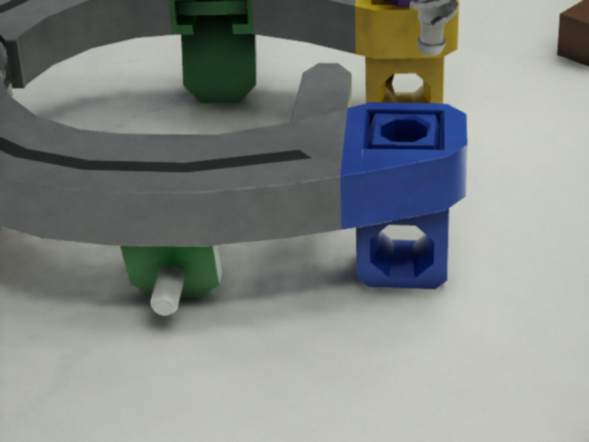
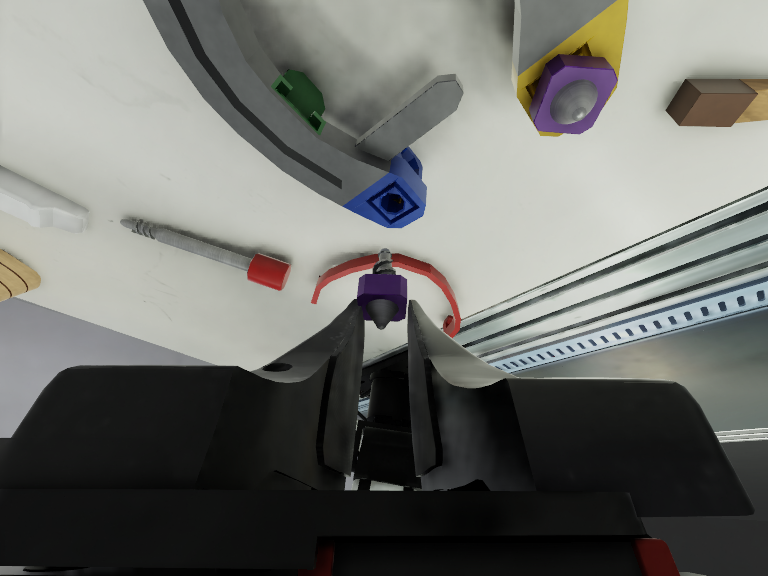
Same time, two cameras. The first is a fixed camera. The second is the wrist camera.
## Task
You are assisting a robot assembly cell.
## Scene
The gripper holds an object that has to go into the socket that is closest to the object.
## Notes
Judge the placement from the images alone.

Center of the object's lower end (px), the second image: (385, 251)
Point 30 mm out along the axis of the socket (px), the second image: (385, 245)

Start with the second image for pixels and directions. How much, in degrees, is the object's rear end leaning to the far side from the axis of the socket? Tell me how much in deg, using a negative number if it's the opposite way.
-1

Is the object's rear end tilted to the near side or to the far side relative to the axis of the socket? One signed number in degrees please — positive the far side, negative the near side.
-1
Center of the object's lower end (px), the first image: (430, 51)

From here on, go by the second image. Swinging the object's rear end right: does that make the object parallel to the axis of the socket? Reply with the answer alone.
No
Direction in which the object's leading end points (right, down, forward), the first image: [-0.02, 0.87, 0.50]
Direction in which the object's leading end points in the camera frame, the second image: [0.04, -0.79, 0.61]

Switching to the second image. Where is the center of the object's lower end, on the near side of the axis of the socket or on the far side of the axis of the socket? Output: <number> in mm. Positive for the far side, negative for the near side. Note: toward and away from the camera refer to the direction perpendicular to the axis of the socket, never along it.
9.3

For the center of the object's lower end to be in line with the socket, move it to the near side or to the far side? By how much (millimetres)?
Near side, 9.3 mm
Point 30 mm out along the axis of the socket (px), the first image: (404, 21)
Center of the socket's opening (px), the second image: (392, 204)
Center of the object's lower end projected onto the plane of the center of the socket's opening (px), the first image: (429, 142)
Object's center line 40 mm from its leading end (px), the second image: (381, 320)
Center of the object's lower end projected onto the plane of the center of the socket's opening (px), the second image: (390, 217)
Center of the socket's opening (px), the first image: (403, 128)

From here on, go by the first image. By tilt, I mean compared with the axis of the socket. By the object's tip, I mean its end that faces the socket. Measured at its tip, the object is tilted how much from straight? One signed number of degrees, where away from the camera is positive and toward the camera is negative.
-3°

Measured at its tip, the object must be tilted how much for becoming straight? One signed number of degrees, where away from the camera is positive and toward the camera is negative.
+3°
